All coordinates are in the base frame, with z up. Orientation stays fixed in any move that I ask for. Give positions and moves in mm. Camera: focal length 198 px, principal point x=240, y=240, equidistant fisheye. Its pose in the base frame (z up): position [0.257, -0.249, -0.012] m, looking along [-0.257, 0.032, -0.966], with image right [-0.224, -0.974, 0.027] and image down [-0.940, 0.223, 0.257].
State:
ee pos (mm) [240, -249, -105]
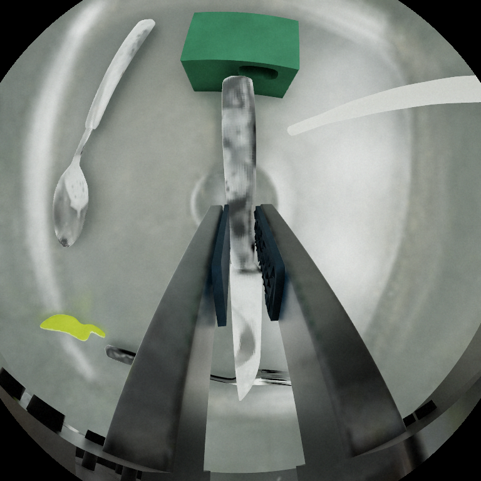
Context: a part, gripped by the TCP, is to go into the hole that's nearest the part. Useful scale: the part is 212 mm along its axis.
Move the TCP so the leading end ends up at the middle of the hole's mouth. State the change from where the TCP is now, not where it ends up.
[0, -11, 3]
